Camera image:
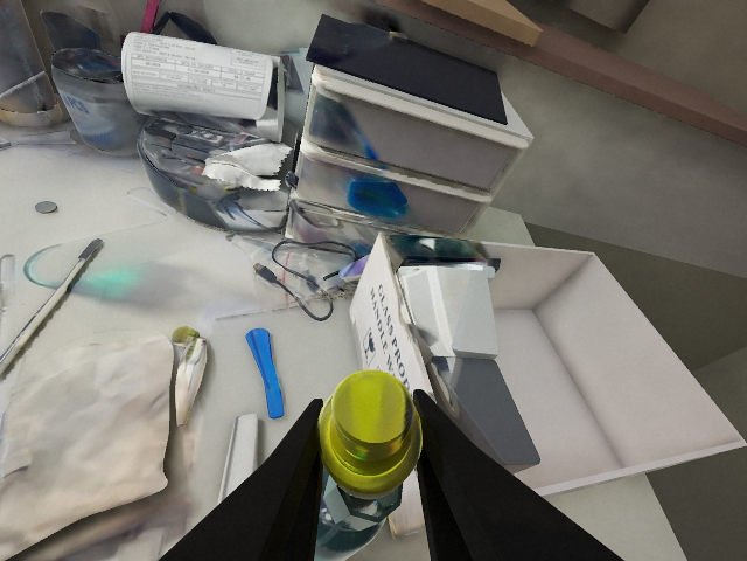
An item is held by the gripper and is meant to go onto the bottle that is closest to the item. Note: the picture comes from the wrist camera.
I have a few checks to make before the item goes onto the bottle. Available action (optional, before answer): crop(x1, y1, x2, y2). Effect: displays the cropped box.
crop(240, 281, 520, 561)
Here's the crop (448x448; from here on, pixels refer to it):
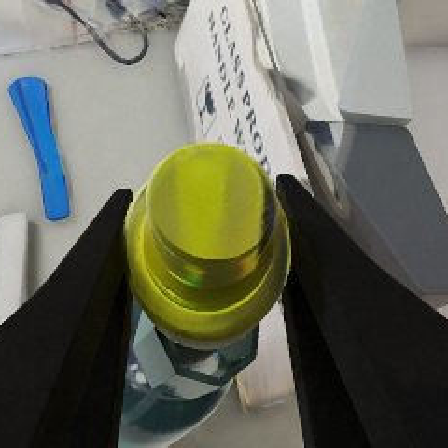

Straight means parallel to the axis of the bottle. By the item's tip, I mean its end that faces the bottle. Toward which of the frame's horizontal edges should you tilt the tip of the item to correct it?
Toward the bottom edge

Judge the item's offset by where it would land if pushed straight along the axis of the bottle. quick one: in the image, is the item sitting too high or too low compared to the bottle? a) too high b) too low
a

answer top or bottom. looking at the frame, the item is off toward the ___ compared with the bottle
top

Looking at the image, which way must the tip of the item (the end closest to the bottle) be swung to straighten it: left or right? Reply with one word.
left

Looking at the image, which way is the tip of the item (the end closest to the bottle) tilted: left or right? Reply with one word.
right

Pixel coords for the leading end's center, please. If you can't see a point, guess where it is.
(203, 264)

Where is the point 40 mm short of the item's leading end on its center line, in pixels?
(209, 217)

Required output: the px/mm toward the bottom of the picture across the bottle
5.5

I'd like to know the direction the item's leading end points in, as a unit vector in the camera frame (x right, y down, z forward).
[-0.03, 0.56, 0.83]

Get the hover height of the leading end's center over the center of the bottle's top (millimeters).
11 mm

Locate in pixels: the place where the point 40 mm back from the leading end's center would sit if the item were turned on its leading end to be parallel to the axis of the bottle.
(280, 187)

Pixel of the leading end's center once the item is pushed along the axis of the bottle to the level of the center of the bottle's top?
(189, 279)
